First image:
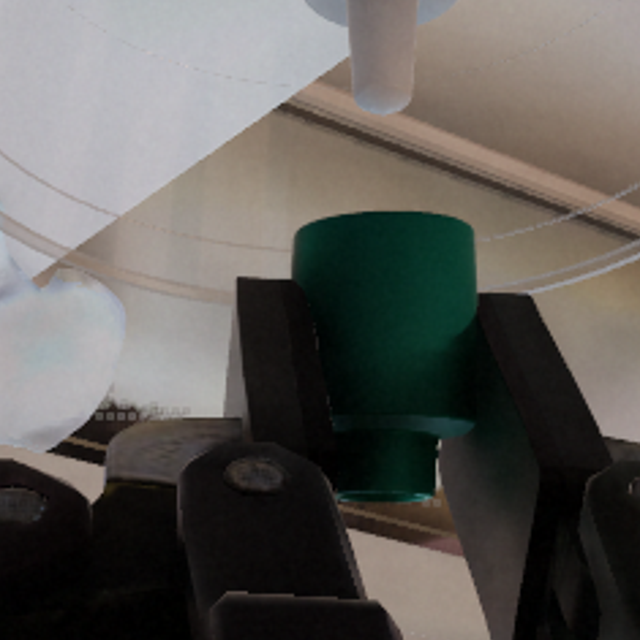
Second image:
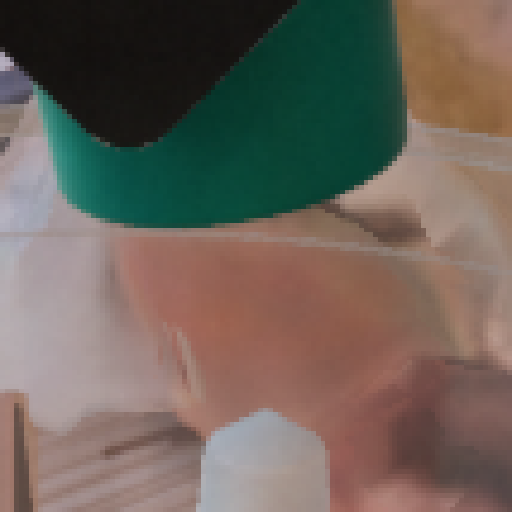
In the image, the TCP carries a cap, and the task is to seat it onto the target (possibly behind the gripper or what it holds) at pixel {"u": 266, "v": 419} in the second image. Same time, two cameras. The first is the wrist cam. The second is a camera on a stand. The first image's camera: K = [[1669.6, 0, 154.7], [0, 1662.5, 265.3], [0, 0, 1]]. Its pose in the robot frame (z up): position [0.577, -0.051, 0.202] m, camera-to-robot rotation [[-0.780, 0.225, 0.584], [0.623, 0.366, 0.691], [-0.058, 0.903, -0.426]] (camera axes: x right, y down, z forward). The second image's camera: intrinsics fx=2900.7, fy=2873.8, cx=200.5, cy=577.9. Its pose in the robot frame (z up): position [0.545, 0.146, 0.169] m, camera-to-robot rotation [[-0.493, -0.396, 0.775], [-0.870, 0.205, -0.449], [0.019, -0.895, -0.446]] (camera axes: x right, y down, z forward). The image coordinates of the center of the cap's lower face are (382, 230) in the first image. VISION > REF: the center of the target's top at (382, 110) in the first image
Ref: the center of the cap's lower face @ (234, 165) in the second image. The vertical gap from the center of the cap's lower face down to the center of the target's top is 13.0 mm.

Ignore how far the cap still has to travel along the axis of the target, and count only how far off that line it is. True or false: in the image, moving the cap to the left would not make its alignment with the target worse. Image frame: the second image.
False
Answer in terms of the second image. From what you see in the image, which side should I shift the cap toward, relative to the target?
The right
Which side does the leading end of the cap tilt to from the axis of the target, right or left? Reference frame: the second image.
right
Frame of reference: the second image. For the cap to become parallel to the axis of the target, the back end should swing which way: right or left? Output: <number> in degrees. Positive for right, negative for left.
11
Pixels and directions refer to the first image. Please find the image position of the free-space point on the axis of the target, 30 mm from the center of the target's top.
(382, 378)
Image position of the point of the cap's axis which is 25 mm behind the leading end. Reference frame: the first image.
(380, 475)
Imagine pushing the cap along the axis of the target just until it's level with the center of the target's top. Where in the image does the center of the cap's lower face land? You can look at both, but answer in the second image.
(228, 419)
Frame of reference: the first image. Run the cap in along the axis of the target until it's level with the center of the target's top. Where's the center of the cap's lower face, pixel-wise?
(383, 119)
